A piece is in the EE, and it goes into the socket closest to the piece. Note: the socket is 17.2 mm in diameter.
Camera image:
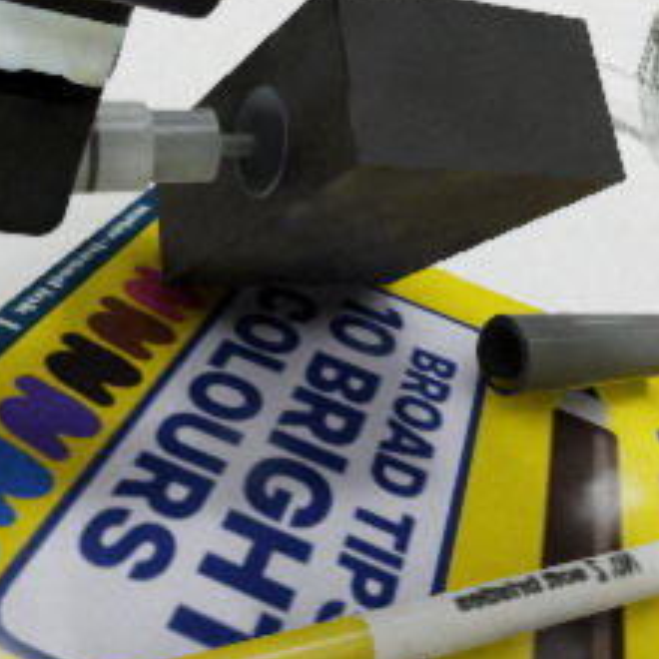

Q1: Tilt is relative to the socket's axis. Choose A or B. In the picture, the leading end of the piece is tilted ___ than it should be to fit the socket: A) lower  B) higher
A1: B
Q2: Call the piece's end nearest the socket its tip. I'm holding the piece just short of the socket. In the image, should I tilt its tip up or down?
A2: Down
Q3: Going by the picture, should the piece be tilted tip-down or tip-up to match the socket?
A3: tip-down
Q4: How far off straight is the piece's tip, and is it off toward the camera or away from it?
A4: 9°, toward the camera
